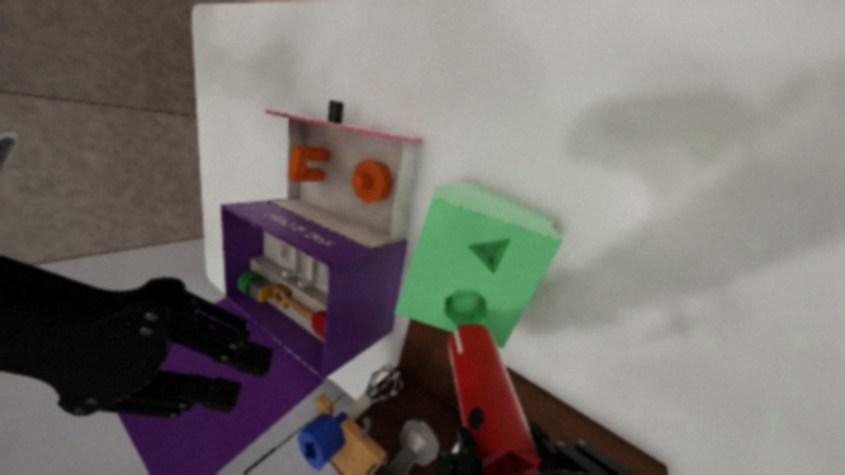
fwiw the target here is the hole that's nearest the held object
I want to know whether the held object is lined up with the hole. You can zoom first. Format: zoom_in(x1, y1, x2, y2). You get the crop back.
zoom_in(330, 155, 650, 475)
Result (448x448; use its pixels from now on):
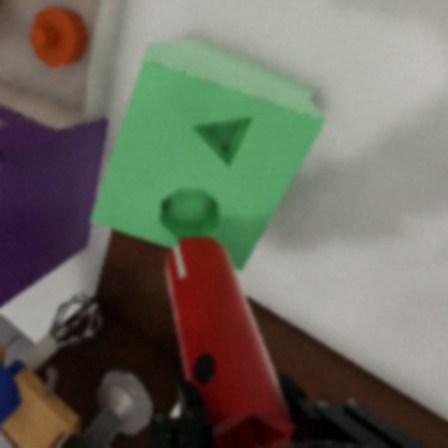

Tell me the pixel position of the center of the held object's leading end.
[190, 240]

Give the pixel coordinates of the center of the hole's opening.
[189, 214]

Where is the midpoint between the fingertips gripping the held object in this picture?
[234, 401]

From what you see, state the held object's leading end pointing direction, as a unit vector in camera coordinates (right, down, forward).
[-0.07, -0.44, 0.89]

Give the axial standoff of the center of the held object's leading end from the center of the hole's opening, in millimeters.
11.6

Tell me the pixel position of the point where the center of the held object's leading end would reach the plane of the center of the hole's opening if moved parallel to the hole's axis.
[190, 228]

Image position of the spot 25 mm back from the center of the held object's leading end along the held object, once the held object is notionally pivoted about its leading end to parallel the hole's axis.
[191, 271]

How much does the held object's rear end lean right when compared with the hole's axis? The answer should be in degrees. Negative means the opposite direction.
11

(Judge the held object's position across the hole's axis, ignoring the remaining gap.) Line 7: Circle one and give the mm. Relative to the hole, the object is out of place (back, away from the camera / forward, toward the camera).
Back, away from the camera, 10.3 mm

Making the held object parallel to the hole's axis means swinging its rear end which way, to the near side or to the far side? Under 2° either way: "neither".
near side
